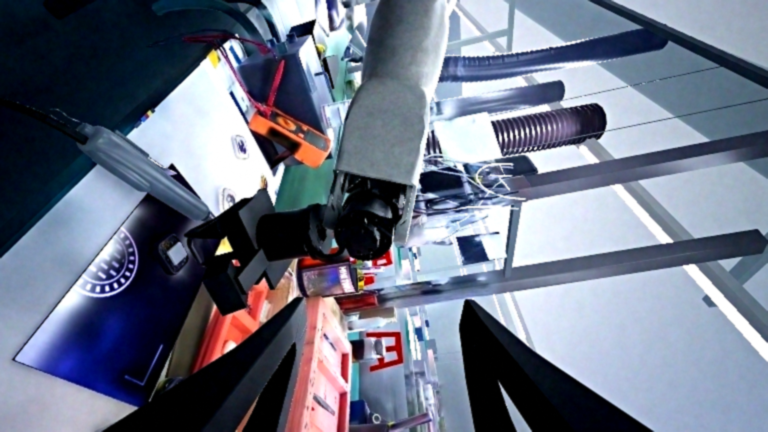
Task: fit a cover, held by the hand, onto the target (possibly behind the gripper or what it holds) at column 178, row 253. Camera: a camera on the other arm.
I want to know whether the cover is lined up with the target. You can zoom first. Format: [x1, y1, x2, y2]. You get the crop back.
[130, 190, 230, 290]
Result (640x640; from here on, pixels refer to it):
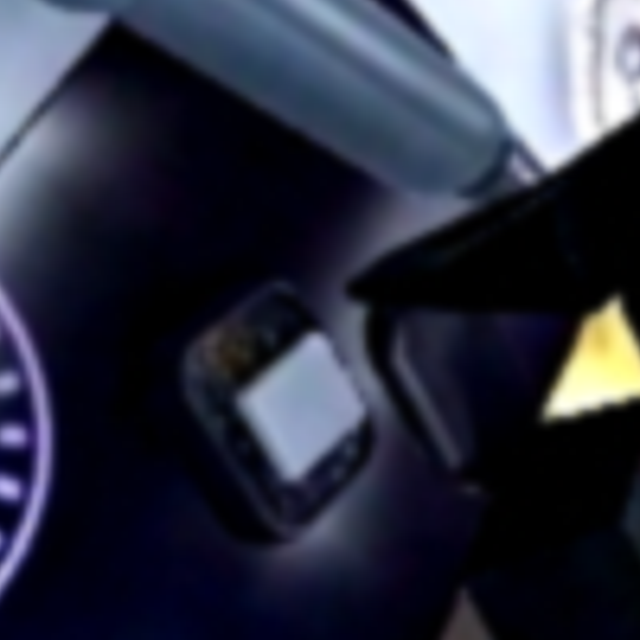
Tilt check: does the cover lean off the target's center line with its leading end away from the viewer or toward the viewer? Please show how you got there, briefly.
Leading end at [446, 371]
10 mm back along its center line: [495, 360]
If it were straight, that would be at [493, 363]
The difference has a component of 2.6 px away from the viewer
At about 3.52 px/mm, that's 2.6 / 3.52 = 0.7 mm
Its back end leans asin(0.7 / 10) = 4° that way, so its leading end points toward the viewer
So: Toward
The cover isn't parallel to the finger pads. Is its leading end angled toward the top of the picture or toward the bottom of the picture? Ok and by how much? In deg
Hard to tell from this view: somewhere between 39° up and 24° down. A closer look or another angle would help.
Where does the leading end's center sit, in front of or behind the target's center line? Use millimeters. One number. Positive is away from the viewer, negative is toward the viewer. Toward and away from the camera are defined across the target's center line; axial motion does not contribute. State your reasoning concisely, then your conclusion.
Leading end at [446, 371], target at [311, 404]
Gap along the axis ≈ 26.5 mm
Pushed straight on, it lands at [322, 395]
Its miss has a component of 12.0 px away from the viewer
Scale that way ≈ 3.96 px/mm
Offset = 12.0 / 3.96 = 3.0 mm
So: 3.0
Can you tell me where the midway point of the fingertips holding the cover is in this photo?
[427, 371]
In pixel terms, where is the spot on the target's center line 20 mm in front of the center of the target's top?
[405, 386]
